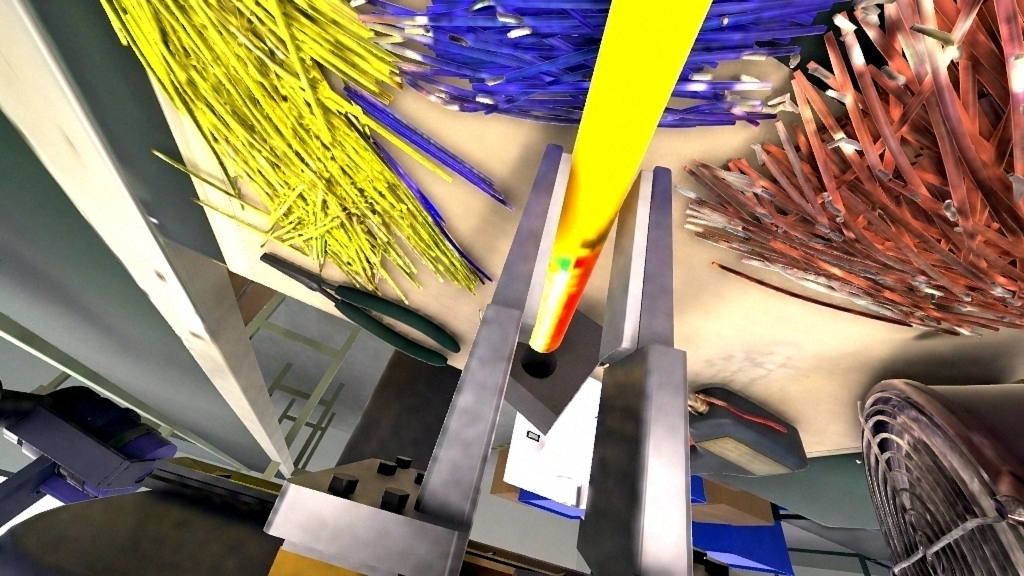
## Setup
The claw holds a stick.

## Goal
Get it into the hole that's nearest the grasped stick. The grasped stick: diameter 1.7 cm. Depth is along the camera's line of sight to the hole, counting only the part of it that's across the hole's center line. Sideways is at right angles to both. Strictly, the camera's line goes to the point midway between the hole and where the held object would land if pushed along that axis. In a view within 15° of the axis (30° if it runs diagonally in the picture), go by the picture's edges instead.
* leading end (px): (542, 338)
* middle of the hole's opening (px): (538, 360)
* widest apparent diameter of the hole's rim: 37 px
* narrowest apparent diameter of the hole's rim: 33 px
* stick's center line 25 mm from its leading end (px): (552, 309)
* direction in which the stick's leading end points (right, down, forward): [-0.10, 0.61, 0.78]
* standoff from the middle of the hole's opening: 11.9 mm
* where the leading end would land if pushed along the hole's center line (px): (538, 350)

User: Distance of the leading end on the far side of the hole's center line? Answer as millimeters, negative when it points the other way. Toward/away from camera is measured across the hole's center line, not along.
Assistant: 5.7

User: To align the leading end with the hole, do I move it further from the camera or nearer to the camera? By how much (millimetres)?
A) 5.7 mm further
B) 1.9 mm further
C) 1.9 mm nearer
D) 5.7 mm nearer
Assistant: D

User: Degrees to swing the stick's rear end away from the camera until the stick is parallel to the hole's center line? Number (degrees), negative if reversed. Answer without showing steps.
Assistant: 1.0

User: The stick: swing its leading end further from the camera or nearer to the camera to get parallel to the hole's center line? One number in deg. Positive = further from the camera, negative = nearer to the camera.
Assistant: -1.0
